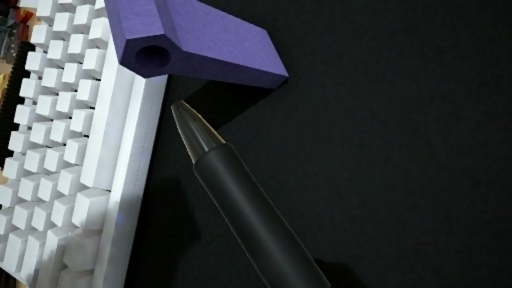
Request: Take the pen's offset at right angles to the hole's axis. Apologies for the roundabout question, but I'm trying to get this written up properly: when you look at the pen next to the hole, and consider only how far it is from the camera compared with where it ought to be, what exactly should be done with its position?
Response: Move it farther from the camera
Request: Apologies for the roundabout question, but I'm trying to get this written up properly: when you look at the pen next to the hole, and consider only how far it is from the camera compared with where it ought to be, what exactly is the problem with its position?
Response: It's too close to the camera
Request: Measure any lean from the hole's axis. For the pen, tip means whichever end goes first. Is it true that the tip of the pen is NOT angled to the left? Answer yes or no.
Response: no
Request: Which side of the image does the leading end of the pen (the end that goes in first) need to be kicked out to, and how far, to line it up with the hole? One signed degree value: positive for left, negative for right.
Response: -15.0°
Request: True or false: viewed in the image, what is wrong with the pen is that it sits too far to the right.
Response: True
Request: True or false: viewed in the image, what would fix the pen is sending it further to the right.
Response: False
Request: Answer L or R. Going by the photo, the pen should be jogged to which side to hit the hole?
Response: L
